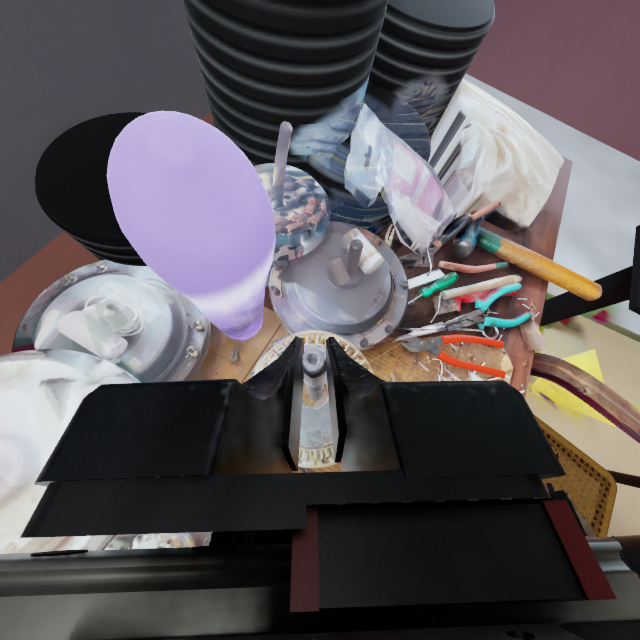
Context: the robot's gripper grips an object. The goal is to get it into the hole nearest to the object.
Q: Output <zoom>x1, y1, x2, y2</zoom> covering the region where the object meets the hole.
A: <zoom>260, 350, 360, 450</zoom>
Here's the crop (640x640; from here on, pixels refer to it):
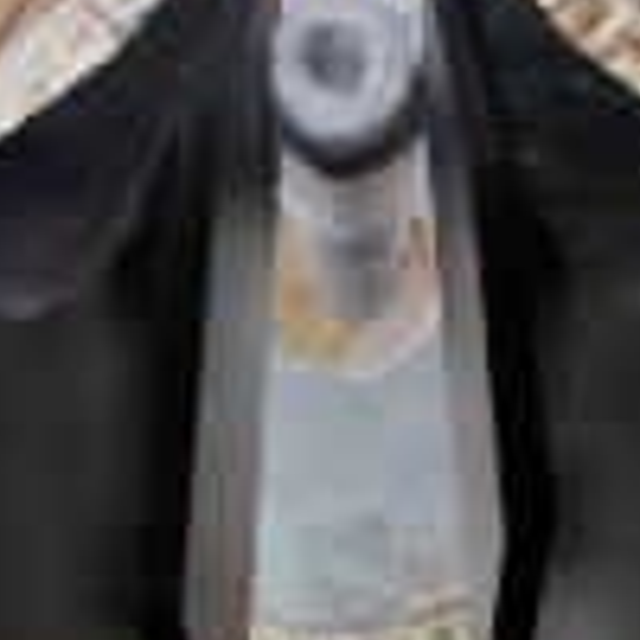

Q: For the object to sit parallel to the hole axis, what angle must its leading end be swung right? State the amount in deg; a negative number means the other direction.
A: -7

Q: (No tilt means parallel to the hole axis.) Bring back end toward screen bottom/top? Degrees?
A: Toward screen bottom, 6°

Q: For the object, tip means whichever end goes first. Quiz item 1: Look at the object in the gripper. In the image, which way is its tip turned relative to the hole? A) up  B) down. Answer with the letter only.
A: B

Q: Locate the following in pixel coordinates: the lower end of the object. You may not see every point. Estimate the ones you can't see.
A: [356, 274]

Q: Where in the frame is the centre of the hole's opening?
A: [352, 278]

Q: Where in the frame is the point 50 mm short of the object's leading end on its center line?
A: [351, 210]

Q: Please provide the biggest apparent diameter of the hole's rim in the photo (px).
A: 190 px

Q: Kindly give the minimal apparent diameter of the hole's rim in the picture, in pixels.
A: 180 px

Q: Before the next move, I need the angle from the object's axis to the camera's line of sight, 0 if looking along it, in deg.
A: 9°

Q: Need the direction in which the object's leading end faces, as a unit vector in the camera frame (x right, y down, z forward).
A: [0.00, 0.42, 0.91]

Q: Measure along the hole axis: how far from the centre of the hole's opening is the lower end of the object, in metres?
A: Unclear from nearly end-on: about 0.0000 to 0.0140 m. A look from the side would settle it.

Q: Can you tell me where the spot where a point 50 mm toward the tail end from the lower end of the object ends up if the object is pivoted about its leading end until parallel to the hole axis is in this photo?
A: [404, 256]

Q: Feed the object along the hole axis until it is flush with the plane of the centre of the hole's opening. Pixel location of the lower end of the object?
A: [353, 275]
